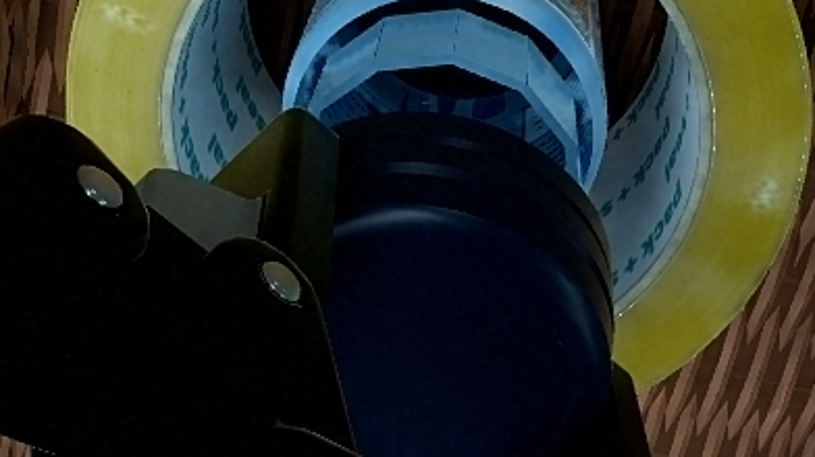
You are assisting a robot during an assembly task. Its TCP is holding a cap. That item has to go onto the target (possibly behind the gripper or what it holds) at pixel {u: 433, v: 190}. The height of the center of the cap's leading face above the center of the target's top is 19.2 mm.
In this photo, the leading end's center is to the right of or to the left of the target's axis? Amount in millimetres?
Right, 0.3 mm
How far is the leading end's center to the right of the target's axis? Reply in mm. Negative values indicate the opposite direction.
+0.3
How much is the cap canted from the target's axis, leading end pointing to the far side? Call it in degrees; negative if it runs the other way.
-8
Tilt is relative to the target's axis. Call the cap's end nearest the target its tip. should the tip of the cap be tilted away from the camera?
yes
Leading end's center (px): (424, 265)
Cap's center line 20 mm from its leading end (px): (407, 377)
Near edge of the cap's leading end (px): (447, 110)
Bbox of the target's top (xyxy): [286, 55, 580, 316]
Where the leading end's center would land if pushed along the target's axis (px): (435, 192)
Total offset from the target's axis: 0.3 mm
